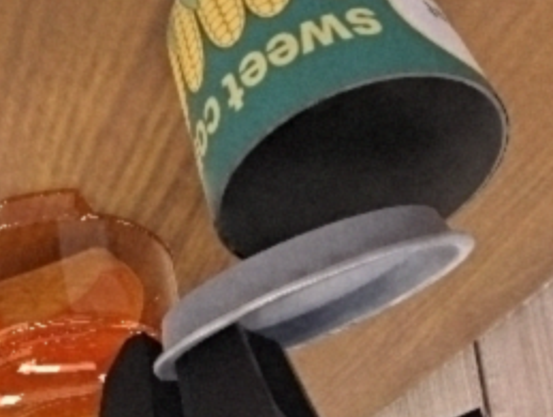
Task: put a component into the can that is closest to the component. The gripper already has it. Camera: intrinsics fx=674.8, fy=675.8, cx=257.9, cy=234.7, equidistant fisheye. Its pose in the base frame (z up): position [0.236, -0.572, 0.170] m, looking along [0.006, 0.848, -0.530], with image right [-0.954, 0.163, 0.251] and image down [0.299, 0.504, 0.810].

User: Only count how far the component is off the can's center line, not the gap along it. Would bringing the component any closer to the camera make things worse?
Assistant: No
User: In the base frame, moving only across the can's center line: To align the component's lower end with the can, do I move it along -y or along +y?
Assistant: -y
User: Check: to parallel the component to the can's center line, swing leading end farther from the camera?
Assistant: yes
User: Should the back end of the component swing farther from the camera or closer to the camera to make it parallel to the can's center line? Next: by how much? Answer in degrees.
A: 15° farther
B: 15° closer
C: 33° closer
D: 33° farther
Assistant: B
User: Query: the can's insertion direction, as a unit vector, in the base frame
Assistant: [0.00, 0.00, -1.00]
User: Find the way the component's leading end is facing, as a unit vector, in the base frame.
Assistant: [0.08, -0.25, -0.96]
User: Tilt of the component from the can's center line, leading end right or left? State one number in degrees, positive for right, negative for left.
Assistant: -3
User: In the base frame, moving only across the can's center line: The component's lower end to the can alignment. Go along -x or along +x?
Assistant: -x
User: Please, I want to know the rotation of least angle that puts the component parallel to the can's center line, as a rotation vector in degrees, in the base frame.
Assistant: [15, 5, 0]
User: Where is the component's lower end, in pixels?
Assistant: [302, 277]
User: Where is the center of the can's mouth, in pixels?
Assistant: [367, 185]
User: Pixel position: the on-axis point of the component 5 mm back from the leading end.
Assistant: [312, 300]
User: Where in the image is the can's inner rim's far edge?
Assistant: [384, 252]
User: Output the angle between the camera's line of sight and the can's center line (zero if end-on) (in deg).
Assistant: 57°
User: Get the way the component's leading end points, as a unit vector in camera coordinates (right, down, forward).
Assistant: [-0.36, -0.88, 0.30]
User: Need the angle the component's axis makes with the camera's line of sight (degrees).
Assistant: 78°
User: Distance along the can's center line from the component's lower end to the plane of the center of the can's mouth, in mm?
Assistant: 13.7 mm
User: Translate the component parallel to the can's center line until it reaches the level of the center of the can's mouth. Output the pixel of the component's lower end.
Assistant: [283, 222]
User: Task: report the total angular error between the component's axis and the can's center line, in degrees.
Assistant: 15°
